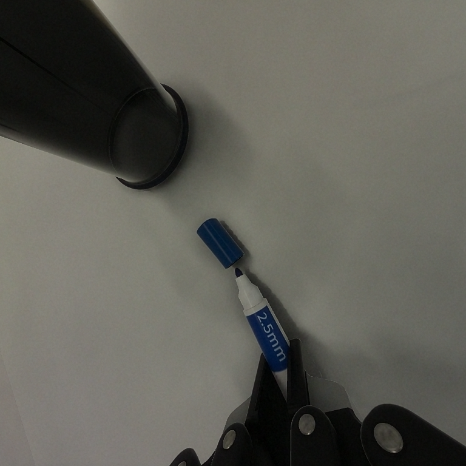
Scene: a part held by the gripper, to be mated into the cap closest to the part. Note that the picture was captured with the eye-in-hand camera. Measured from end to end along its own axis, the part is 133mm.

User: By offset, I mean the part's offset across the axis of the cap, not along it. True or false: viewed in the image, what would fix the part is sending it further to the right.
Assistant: True

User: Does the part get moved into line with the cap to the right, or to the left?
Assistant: right

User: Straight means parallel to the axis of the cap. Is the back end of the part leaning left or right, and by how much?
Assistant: Left, 11°

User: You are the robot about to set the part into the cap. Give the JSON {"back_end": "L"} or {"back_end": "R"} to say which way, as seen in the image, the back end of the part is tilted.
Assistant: {"back_end": "L"}

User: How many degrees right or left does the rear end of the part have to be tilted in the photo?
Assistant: 11° right.
